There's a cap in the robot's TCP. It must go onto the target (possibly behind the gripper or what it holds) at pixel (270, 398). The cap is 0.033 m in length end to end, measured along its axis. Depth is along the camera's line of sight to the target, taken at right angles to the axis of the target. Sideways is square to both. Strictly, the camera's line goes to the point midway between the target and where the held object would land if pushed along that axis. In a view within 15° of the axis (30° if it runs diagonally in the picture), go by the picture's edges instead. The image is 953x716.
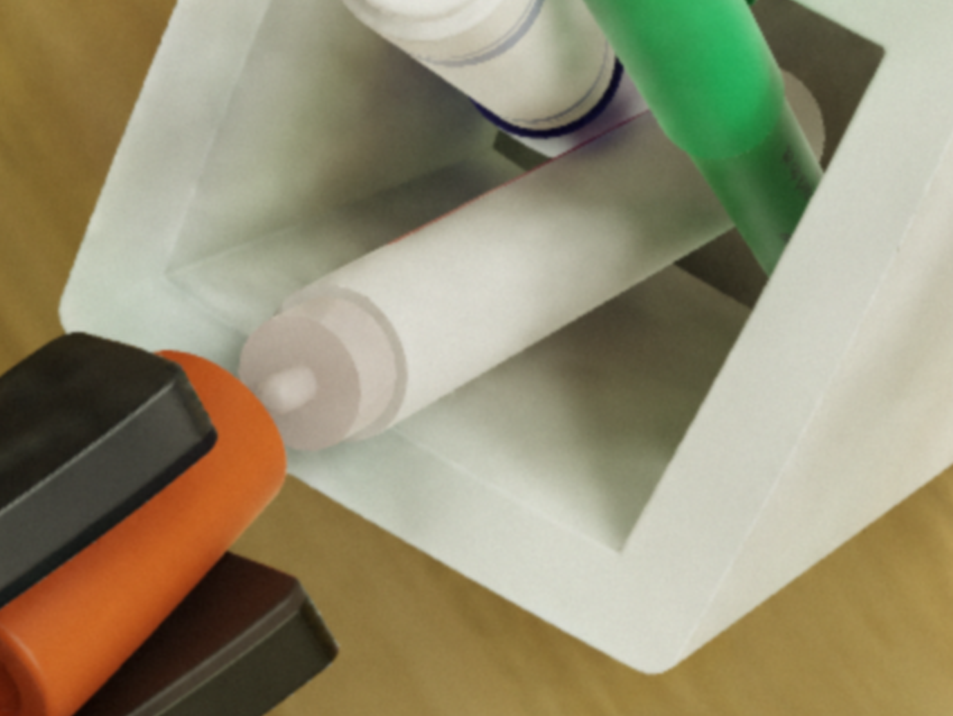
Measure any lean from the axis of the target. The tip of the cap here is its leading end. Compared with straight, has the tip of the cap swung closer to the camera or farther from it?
closer
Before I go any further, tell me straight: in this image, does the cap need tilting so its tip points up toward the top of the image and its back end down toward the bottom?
No
